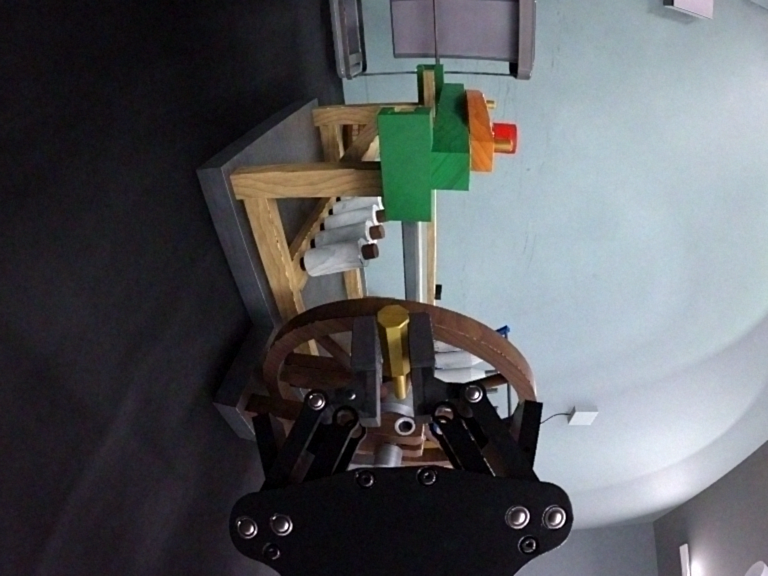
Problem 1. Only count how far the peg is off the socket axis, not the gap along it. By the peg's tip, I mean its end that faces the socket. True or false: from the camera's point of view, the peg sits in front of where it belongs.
False
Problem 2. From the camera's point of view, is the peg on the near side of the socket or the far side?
The far side.
